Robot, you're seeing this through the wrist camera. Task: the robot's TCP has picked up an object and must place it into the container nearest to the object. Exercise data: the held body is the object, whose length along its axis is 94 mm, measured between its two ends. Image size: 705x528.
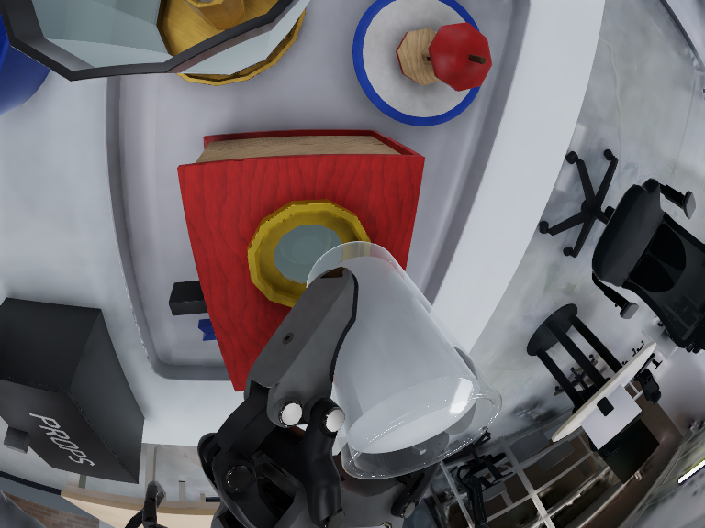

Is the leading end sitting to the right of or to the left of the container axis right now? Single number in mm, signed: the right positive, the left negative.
+16.3
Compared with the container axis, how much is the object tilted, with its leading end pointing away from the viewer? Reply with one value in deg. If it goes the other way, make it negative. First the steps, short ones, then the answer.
Leading end at [352, 280]
50 mm back along its center line: [384, 351]
If it were straight, that would be at [384, 352]
The difference has a component of 1.6 px toward the viewer
At about 1.41 px/mm, that's 1.6 / 1.41 = 1.1 mm
Its tail end leans asin(1.1 / 50) = 1° that way, so its leading end points away from the viewer
Answer: +1
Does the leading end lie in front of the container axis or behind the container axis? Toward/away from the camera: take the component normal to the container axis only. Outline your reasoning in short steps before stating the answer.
Leading end at [352, 280], container at [310, 261]
Gap along the axis ≈ 5.8 mm
Pushed straight in, it lands at [349, 273]
Its miss has a component of 25.5 px away from the viewer
Scale that way ≈ 1.55 px/mm
Offset = 25.5 / 1.55 = 16.5 mm
Answer: behind
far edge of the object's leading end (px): [362, 310]
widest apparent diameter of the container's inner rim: 108 px
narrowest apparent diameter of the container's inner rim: 89 px
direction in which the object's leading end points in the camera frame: [-0.26, -0.53, 0.80]
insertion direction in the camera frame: [-0.27, -0.55, 0.79]
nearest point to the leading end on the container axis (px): [312, 267]
